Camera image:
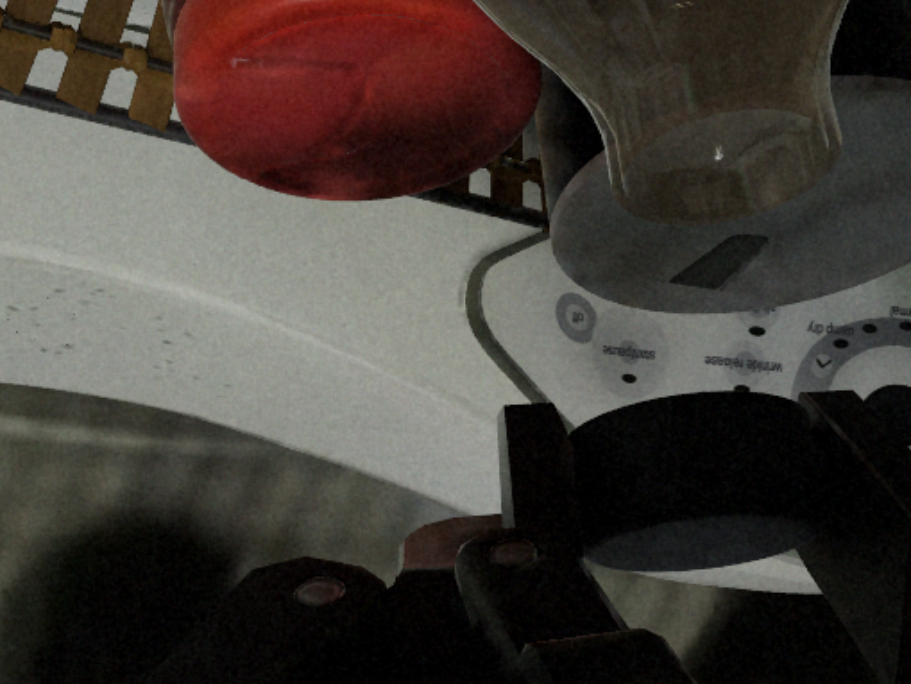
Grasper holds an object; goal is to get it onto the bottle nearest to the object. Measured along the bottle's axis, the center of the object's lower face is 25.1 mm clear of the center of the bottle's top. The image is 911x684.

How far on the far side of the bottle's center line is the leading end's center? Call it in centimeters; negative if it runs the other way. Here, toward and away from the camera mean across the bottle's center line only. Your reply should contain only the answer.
1.78

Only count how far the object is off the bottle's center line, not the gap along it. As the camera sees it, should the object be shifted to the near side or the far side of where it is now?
the near side

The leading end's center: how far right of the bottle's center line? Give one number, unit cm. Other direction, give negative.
-0.95

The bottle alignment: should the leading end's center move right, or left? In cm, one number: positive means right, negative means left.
0.95

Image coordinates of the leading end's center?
(683, 434)

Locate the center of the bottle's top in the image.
(725, 169)

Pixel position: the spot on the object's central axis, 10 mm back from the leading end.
(693, 513)

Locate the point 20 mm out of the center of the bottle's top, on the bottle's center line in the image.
(751, 326)

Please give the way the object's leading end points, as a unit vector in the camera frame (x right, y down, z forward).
[-0.05, -0.93, 0.36]

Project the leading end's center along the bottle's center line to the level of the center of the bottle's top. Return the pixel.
(657, 253)
